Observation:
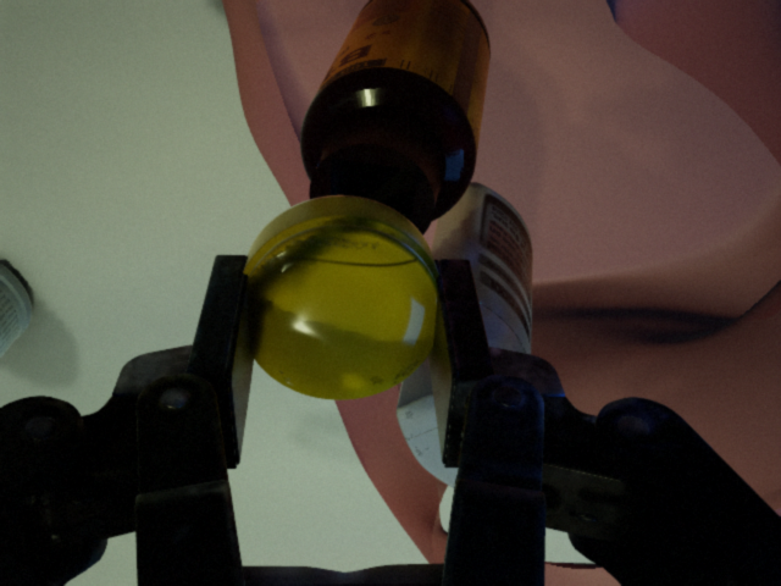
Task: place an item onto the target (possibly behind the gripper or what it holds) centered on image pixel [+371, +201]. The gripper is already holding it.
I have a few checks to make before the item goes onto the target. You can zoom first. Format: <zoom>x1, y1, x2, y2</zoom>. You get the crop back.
<zoom>150, 130, 530, 510</zoom>
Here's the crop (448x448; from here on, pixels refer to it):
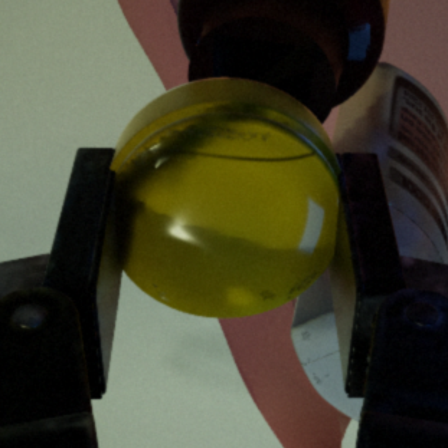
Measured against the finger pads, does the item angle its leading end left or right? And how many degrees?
1 degree left
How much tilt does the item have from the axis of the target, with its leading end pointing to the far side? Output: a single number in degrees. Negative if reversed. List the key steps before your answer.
Leading end at (224, 181)
10 mm back along its center line: (225, 211)
If it were straight, that would be at (213, 217)
The difference has a component of 8.0 px to the near side
At about 4.52 px/mm, that's 8.0 / 4.52 = 1.8 mm
Its tail end leans asin(1.8 / 10) = 10° that way, so its leading end points to the far side
So: 10
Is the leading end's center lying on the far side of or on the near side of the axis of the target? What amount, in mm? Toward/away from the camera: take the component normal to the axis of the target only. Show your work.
Leading end at (224, 181), target at (261, 84)
Gap along the axis ≈ 39.9 mm
Pushed straight on, it lands at (262, 69)
Its miss has a component of 15.3 px to the near side
Scale that way ≈ 4.05 px/mm
Offset = 15.3 / 4.05 = 3.8 mm
So: 3.8 mm to the near side
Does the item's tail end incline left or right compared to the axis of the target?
right
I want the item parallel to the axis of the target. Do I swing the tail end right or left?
left
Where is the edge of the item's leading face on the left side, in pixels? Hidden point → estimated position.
(112, 155)
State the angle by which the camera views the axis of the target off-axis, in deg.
32
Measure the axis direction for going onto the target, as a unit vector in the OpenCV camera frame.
[0.15, -0.60, 0.79]
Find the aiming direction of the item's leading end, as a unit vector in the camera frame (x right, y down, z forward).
[-0.07, -0.51, 0.86]
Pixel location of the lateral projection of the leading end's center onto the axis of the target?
(224, 199)
